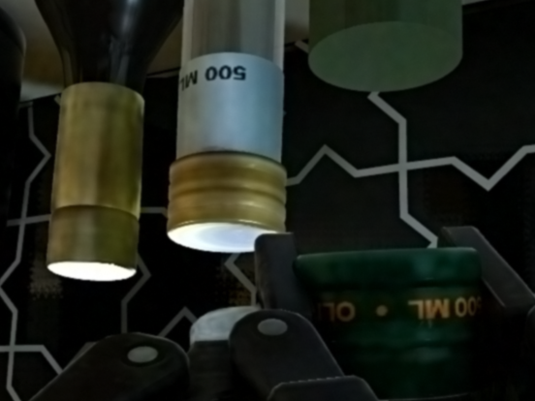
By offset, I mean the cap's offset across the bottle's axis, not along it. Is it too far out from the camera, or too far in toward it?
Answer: Too far out from the camera, 8 mm.
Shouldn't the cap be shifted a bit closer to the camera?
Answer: Yes
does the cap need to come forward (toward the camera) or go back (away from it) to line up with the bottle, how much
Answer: forward, 8 mm
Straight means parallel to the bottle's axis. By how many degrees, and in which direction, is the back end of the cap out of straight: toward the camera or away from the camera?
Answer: 13°, away from the camera
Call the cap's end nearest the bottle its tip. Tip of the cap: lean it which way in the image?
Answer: Right
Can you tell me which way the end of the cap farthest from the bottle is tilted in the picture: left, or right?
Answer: Right
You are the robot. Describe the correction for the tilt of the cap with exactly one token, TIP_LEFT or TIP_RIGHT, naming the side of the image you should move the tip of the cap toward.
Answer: TIP_RIGHT
